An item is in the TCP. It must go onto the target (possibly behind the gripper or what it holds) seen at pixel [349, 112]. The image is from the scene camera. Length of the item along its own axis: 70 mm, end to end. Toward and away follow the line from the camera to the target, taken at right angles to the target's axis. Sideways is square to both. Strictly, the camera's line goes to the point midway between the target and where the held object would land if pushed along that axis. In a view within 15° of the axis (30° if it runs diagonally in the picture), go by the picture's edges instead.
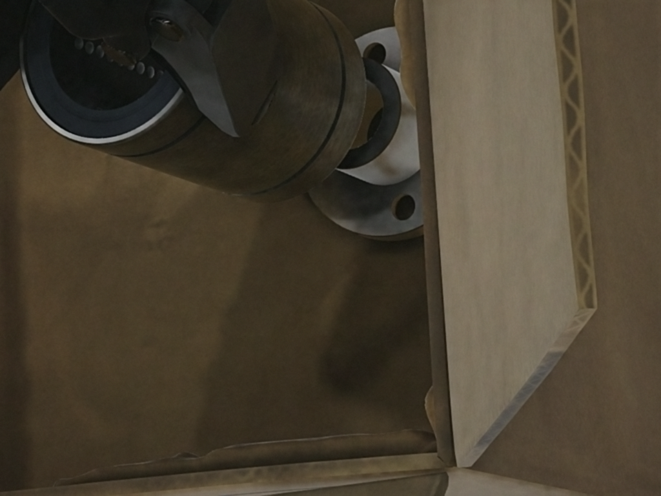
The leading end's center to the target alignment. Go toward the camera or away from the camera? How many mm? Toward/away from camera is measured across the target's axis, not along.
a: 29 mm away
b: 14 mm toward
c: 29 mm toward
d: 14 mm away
b
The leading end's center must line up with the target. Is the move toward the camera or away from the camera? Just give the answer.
toward
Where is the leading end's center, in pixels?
[276, 101]
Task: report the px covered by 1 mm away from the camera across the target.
3.4
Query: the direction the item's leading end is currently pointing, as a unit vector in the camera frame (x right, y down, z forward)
[0.50, 0.16, 0.85]
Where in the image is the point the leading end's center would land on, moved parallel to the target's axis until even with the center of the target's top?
[297, 110]
